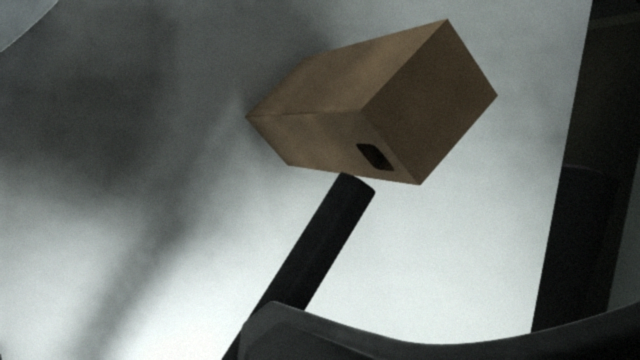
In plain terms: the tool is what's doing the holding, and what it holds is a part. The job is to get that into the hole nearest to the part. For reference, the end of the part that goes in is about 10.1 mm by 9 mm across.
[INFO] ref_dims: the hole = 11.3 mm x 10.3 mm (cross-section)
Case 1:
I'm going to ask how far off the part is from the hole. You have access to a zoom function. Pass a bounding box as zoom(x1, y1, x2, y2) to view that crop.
zoom(230, 100, 430, 300)
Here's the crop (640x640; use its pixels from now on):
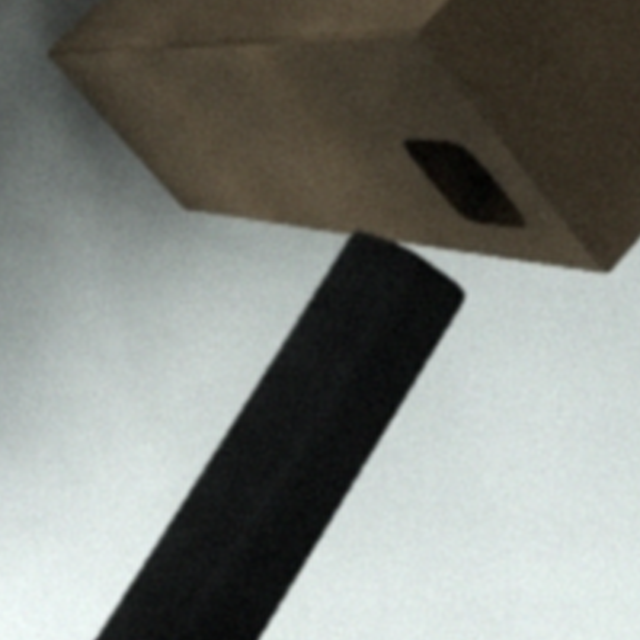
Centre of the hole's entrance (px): [463, 183]
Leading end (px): [412, 258]
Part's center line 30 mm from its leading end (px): [229, 553]
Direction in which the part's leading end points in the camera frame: [0.53, -0.84, 0.09]
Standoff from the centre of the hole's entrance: 6.4 mm
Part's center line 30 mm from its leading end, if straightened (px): [180, 514]
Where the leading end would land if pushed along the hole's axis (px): [459, 207]
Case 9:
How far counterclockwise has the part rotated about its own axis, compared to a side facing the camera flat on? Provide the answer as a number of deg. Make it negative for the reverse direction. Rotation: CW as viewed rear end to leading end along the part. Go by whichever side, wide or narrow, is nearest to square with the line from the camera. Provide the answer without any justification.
-33
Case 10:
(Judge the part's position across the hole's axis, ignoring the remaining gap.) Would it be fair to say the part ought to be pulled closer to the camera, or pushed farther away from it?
pulled
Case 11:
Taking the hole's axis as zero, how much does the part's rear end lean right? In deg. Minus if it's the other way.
10
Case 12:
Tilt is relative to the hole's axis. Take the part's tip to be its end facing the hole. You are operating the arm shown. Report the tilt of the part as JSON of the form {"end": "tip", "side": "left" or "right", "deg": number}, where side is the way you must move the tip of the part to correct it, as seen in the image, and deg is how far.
{"end": "tip", "side": "right", "deg": 10}
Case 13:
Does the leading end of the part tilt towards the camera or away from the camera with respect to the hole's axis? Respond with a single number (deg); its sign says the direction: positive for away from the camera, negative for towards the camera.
-10
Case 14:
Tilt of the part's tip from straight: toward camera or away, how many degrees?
Toward, 10°
